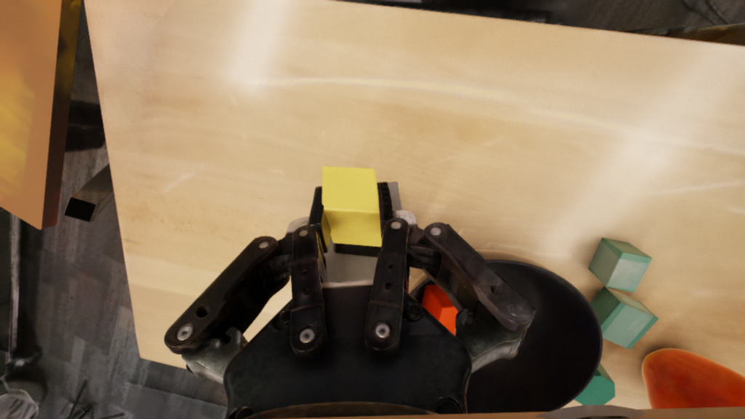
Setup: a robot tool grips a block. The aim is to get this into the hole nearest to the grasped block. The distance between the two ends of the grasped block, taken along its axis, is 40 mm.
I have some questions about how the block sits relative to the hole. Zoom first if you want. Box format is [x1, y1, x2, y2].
[270, 160, 390, 280]
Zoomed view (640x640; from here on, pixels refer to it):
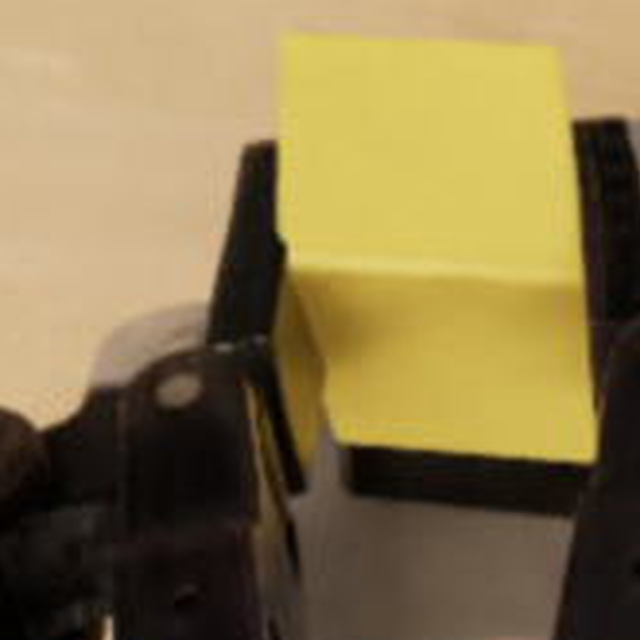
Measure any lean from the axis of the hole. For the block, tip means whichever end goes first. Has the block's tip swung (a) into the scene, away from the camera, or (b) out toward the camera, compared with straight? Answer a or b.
b
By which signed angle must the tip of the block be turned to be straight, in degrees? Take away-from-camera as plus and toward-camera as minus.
+11°
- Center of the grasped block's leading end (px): [458, 342]
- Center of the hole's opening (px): [468, 377]
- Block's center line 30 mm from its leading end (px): [433, 201]
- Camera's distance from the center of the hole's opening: 21.2 cm
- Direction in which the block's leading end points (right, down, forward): [0.05, 0.57, 0.82]
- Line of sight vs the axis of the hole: 20°
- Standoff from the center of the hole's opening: 0.0042 m
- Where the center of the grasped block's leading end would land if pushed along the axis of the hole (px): [460, 354]
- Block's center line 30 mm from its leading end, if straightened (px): [443, 243]
